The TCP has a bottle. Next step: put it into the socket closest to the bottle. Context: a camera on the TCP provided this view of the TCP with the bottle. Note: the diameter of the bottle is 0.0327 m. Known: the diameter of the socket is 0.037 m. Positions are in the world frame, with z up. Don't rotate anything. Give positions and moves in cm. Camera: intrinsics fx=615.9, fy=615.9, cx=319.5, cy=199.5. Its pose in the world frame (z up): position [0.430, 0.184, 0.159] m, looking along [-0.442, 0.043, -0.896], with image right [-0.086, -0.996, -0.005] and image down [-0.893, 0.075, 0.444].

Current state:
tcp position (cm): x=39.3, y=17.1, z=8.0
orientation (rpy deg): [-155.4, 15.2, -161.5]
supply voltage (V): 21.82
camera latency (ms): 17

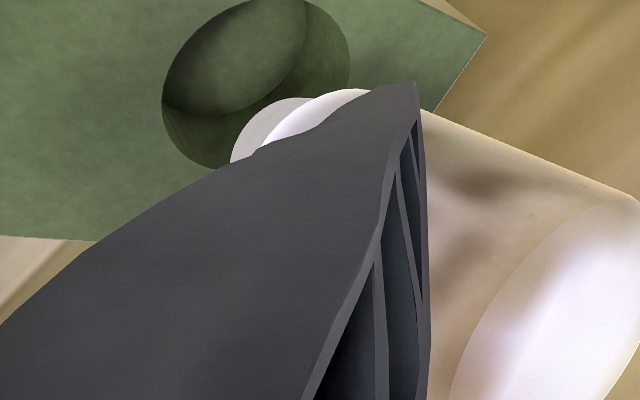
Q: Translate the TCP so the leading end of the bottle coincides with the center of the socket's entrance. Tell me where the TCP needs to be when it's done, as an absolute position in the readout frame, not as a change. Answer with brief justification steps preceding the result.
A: Now at x=39.3, y=17.1, z=8.0
Move by x=0.8, y=0.5, z=-1.4
x: 39.3 + 0.8 = 40.1
y: 17.1 + 0.5 = 17.6
z: 8.0 - 1.4 = 6.6
Final answer: x=40.1, y=17.6, z=6.6
